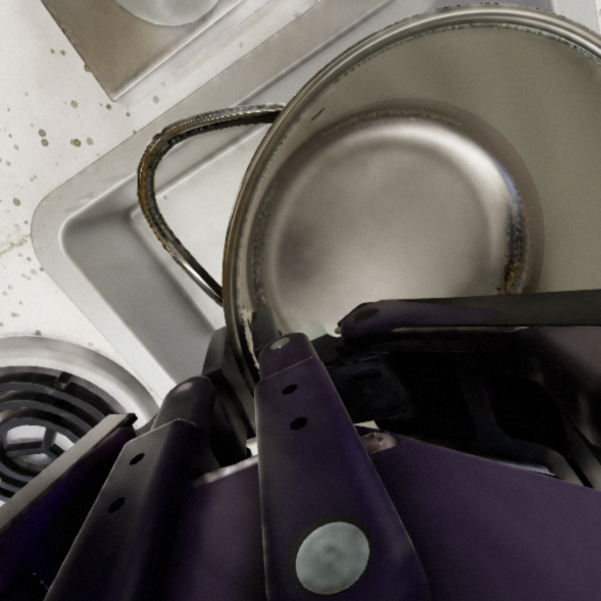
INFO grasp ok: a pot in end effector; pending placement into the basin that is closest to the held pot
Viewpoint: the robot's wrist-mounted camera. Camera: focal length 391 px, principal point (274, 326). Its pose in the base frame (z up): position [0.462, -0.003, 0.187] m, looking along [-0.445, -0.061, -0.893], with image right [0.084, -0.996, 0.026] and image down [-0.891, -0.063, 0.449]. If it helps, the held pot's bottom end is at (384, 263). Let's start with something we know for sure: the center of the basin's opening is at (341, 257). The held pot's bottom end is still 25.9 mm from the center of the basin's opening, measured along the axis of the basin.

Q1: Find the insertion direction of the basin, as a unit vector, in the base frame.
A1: [0.00, 0.00, -1.00]
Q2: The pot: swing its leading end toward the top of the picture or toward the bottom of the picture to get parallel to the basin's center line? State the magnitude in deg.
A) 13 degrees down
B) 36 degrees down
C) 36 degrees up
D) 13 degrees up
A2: D
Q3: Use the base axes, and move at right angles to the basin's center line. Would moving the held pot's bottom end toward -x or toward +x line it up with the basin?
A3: -x
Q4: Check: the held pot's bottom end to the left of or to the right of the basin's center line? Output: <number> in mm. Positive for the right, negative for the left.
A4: 13
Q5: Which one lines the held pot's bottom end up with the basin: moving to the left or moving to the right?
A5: left
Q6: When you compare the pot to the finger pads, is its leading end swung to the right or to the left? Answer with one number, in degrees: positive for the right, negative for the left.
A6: -3
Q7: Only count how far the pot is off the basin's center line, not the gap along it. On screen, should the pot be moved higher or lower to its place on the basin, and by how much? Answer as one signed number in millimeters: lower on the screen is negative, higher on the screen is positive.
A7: -5 mm
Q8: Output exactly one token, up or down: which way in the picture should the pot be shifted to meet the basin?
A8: down
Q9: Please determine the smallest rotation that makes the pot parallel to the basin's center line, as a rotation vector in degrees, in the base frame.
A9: [-2, -13, 0]
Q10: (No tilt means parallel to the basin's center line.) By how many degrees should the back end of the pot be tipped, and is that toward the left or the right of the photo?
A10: 3°, toward the left.
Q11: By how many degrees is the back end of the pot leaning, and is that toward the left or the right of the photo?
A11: 3°, toward the right.
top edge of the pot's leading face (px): (390, 128)
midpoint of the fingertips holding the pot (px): (256, 349)
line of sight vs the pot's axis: 21 degrees
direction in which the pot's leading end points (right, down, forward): [-0.08, -0.24, 0.97]
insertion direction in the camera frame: [-0.03, -0.45, 0.89]
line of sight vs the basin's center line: 20 degrees
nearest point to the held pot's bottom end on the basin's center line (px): (352, 274)
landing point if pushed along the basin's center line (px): (369, 247)
